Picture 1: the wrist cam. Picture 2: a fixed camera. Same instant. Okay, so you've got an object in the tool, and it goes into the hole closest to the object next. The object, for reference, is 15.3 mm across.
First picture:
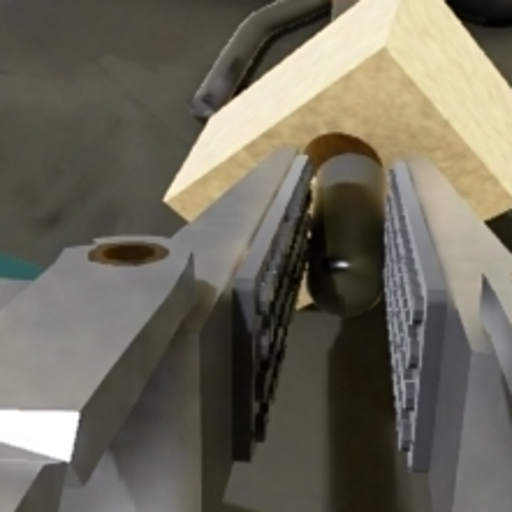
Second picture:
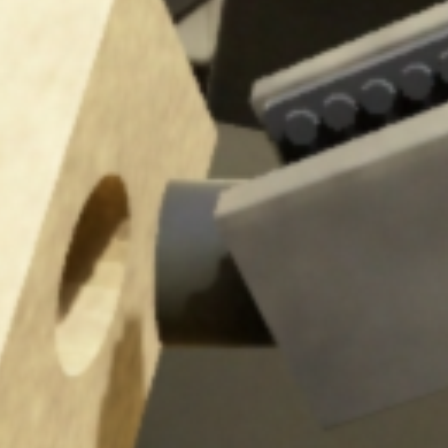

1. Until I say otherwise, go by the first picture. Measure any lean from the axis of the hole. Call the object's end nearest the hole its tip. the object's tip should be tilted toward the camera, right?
yes
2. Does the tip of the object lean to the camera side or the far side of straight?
It leans to the far side, by 7°.
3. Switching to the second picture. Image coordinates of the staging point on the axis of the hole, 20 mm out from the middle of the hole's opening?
[313, 309]
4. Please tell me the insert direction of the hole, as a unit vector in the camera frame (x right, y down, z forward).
[-0.99, -0.15, 0.09]
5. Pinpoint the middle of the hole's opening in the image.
[95, 273]
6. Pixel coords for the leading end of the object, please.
[168, 262]
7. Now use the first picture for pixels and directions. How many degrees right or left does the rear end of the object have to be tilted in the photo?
8° left.
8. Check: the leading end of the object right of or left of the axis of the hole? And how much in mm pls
3.0 mm right
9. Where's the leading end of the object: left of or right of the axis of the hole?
right
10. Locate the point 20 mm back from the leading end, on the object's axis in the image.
[347, 245]
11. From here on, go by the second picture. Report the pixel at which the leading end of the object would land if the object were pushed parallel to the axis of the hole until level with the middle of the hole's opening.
[107, 252]
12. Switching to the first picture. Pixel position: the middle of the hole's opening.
[342, 167]
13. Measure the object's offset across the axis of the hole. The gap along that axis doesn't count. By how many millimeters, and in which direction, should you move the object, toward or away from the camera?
1.1 mm away from the camera
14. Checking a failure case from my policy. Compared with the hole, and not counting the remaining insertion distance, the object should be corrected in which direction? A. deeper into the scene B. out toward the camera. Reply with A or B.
A
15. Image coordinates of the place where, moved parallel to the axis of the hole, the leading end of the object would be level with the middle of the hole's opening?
[356, 167]
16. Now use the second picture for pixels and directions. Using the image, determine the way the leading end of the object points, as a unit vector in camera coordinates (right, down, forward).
[-1.00, -0.02, -0.03]
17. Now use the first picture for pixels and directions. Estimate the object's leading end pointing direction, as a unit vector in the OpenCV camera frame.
[0.03, -0.67, 0.74]
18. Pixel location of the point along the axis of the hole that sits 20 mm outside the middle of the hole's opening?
[321, 229]
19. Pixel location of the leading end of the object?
[351, 184]
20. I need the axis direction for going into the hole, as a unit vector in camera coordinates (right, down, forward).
[0.18, -0.71, 0.68]
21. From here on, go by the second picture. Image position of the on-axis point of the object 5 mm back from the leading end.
[224, 263]
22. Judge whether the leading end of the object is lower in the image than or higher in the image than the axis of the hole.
higher
